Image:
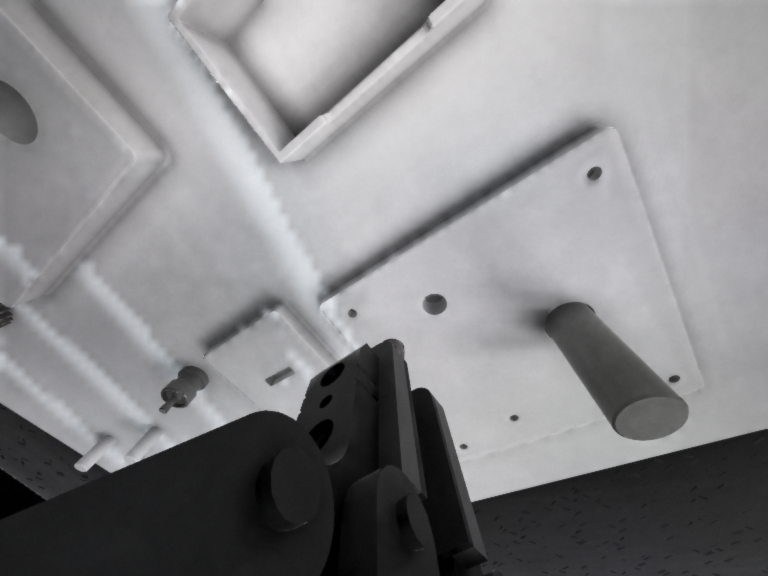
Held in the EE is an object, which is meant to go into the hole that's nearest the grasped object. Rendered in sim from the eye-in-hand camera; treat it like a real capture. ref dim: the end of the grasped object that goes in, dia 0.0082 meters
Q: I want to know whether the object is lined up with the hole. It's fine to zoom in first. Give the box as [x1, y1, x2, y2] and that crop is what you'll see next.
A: [360, 230, 500, 370]
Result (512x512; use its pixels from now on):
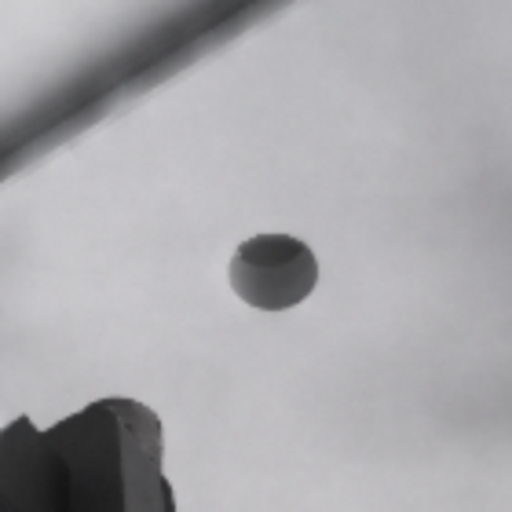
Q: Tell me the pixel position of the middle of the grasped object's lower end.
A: (117, 434)
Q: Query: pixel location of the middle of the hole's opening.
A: (272, 272)
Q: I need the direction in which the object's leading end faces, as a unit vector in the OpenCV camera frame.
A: [0.08, -0.42, 0.90]
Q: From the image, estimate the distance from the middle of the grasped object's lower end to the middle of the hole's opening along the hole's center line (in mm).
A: 20.2 mm
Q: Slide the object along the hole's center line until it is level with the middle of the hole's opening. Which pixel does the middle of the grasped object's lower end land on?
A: (132, 313)
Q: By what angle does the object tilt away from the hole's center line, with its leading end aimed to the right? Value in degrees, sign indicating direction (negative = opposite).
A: -1
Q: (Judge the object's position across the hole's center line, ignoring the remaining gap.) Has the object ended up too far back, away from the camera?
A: Yes
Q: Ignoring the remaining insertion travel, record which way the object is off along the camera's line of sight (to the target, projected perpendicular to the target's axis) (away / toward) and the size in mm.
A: Away, 5.3 mm
